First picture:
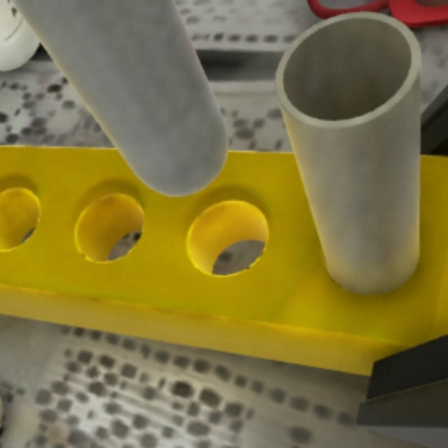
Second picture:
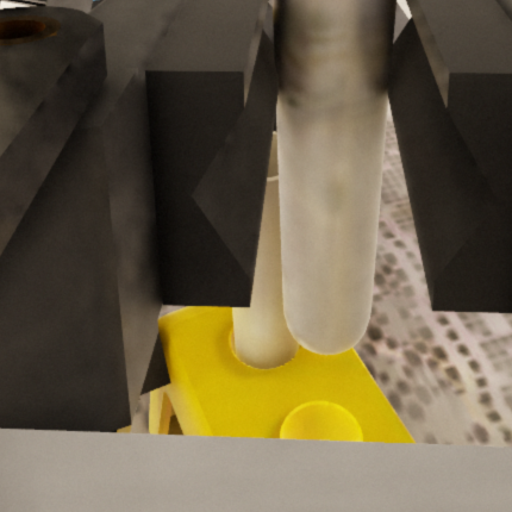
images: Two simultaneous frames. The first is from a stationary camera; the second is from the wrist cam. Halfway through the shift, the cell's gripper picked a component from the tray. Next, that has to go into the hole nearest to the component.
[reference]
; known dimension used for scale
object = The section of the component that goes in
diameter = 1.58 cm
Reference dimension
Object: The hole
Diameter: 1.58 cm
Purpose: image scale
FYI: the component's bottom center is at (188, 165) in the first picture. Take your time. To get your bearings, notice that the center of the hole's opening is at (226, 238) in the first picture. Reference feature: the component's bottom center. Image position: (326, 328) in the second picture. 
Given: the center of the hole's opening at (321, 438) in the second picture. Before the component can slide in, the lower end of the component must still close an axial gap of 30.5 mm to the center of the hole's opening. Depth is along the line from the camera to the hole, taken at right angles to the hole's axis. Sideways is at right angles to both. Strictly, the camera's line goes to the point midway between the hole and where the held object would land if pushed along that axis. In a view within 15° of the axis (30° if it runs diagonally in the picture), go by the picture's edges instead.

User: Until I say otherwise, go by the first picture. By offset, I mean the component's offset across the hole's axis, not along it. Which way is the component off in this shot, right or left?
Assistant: It's off to the right.
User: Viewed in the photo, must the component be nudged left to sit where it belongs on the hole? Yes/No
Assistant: Yes
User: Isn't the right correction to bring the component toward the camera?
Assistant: No
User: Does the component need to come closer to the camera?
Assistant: No.
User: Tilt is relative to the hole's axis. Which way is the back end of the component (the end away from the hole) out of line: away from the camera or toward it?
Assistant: Away from the camera
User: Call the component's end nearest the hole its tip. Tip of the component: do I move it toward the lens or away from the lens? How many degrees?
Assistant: Away from the lens, 1.5°
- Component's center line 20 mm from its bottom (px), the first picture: (144, 86)
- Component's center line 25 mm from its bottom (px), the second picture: (328, 232)
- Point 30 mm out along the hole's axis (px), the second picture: (325, 341)
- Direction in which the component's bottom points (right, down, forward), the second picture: [0.02, 0.84, 0.54]
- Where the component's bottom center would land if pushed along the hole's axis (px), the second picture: (322, 428)
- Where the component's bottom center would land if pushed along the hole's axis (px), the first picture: (234, 244)
